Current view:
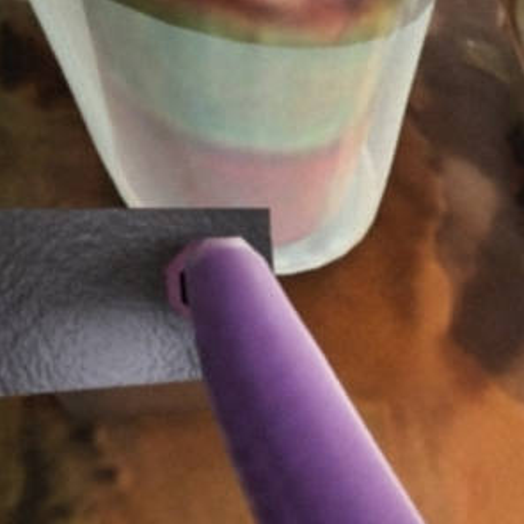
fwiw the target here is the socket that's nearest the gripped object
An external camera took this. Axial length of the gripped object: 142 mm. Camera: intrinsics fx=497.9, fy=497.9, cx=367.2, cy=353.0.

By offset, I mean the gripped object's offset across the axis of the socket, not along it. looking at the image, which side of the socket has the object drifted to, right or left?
right

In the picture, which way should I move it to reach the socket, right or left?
left

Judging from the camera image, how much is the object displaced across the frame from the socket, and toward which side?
2.5 mm toward the right

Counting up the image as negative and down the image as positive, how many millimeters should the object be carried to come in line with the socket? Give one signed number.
+1.2 mm

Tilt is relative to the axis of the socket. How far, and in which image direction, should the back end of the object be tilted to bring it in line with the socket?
7.5° to the left

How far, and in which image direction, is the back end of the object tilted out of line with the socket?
7.5° to the right

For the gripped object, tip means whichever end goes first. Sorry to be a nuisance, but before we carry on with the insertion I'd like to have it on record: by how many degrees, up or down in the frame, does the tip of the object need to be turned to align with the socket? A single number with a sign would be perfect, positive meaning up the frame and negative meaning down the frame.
-22.1°

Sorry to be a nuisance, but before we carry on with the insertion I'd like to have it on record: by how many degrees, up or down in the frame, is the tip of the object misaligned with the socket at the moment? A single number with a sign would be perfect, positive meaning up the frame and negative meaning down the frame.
+22.1°

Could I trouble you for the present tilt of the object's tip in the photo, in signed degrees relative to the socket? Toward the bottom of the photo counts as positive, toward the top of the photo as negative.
-22.1°
